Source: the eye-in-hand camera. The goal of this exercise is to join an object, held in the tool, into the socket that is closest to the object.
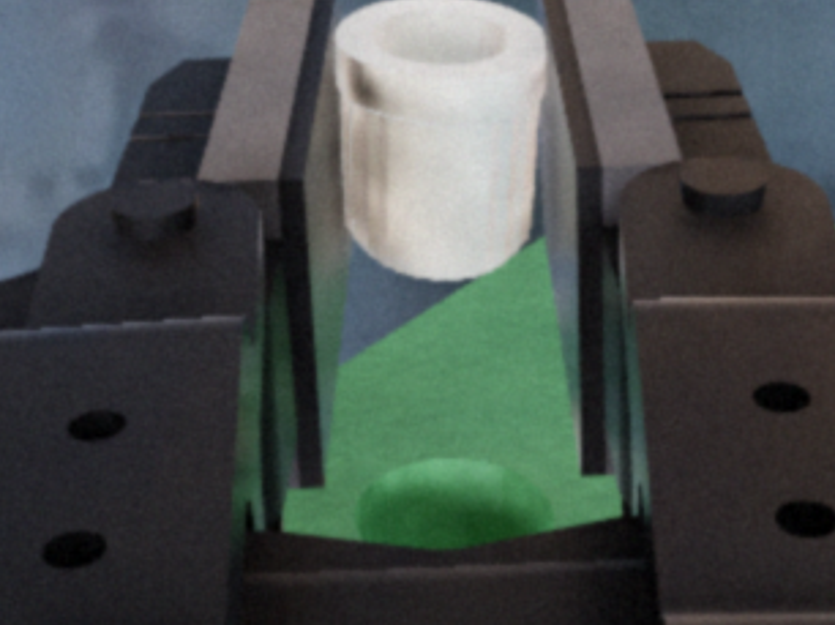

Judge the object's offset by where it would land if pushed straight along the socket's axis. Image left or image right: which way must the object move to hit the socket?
Image right
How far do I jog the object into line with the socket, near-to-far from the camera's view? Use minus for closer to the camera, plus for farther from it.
-2 mm
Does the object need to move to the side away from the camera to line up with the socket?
No
